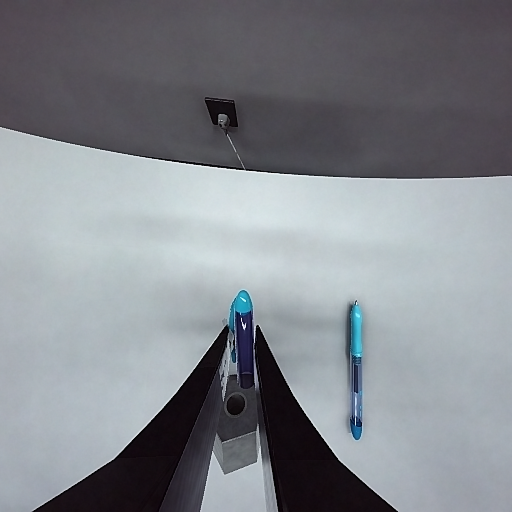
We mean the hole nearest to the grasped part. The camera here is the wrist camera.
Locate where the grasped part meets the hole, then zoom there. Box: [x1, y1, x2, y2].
[210, 310, 330, 430]
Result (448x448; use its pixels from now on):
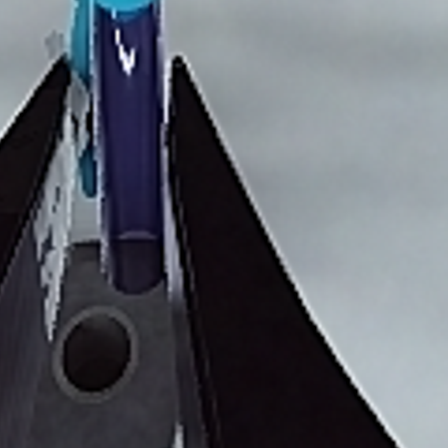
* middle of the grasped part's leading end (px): (135, 259)
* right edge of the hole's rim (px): (130, 345)
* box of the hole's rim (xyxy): [61, 314, 130, 392]
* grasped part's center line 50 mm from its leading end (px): (127, 24)
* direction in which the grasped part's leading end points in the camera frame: [0.01, 0.96, 0.28]
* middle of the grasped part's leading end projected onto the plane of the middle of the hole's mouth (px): (138, 345)
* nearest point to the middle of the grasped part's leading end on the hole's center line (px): (91, 264)

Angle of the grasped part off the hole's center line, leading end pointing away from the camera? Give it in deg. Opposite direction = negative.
+4
